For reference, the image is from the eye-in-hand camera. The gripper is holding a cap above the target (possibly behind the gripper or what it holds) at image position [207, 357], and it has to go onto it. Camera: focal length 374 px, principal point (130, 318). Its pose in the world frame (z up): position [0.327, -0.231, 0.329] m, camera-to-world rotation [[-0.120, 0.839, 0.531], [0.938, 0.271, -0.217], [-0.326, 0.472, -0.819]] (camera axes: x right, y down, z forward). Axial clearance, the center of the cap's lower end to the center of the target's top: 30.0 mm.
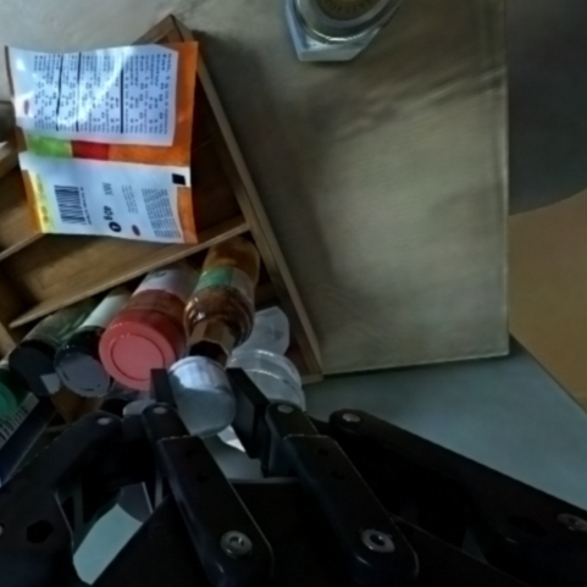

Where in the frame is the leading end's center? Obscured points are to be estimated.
(194, 384)
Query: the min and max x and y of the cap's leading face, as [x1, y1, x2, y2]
[162, 355, 227, 410]
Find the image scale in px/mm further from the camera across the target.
1.6
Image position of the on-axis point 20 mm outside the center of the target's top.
(201, 380)
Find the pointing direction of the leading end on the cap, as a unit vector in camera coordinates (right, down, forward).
[-0.02, -0.40, 0.92]
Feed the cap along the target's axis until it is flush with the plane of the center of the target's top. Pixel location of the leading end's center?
(205, 348)
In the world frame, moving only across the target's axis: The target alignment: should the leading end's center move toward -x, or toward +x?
+x
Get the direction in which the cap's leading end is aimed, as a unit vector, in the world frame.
[0.15, -0.33, -0.93]
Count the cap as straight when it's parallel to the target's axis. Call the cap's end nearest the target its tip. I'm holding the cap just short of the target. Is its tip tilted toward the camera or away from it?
Away from the camera.
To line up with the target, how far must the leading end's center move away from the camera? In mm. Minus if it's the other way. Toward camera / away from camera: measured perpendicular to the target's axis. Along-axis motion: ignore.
5
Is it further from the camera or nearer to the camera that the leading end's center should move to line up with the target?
Further
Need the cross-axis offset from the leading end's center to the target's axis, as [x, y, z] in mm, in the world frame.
[4.9, 2.3, 0.0]
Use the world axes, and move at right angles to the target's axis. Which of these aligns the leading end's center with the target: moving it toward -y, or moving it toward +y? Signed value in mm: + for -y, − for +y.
-2
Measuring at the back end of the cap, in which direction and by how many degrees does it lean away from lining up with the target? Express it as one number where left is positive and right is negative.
-19°
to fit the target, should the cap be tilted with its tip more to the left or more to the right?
right
